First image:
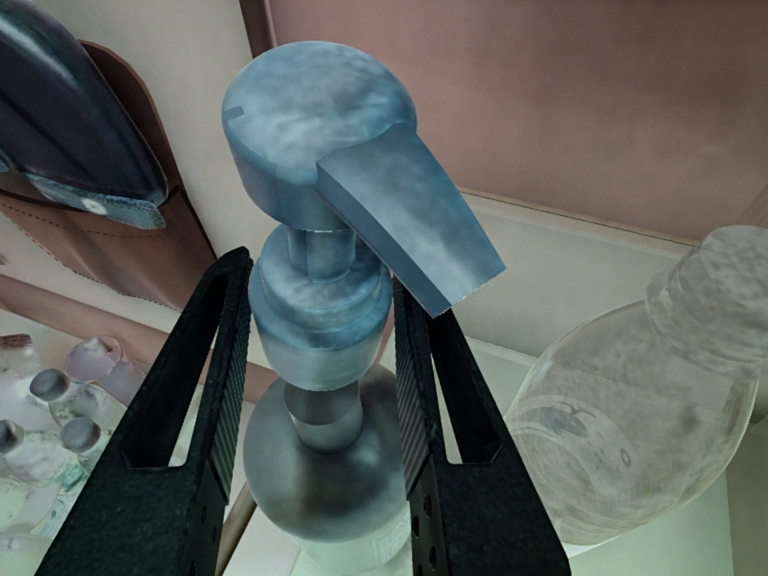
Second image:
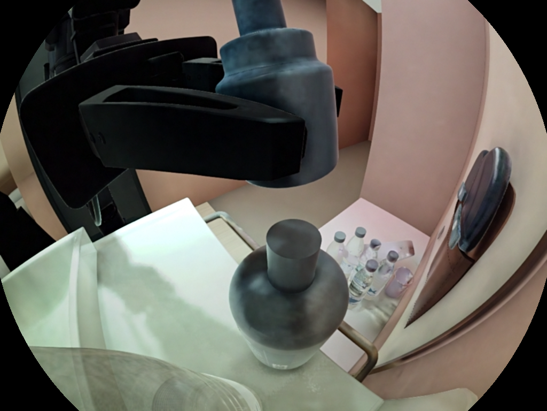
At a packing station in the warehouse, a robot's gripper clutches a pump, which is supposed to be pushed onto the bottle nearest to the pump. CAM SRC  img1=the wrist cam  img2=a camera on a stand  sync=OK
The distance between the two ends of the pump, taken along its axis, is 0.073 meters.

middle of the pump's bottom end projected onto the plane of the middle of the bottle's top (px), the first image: (335, 393)
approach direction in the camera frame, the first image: [0.01, 0.60, 0.80]

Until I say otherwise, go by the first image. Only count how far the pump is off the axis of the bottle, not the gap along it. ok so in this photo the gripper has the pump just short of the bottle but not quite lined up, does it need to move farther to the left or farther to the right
farther to the left
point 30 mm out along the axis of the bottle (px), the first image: (307, 341)

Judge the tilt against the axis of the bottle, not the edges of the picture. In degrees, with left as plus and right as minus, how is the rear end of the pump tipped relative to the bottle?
-4.9°

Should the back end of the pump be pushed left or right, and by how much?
Left, 4.9°
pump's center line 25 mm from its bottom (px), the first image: (322, 285)
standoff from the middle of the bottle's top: 35.4 mm
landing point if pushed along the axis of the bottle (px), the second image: (286, 242)
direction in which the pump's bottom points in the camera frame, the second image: [0.18, 0.76, 0.62]

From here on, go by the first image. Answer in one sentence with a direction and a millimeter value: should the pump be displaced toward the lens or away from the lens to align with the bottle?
It should be displaced 2.8 mm away from the lens.

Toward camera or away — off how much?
2.8 mm toward the camera.
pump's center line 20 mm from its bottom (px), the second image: (276, 94)
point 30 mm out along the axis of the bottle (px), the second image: (298, 172)
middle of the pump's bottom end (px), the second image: (288, 161)
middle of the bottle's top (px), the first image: (321, 389)

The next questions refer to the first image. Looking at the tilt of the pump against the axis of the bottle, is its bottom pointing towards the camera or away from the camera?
away

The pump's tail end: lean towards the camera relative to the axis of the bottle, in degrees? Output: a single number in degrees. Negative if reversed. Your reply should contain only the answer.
8.8
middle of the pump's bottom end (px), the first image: (322, 335)
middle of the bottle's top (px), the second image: (294, 237)

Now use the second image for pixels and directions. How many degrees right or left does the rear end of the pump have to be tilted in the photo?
9.3° right.

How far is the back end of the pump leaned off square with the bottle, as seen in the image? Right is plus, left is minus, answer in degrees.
-9.3°

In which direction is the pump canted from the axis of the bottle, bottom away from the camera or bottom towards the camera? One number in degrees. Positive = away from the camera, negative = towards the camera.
4.0

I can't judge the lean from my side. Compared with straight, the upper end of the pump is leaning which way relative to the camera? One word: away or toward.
toward
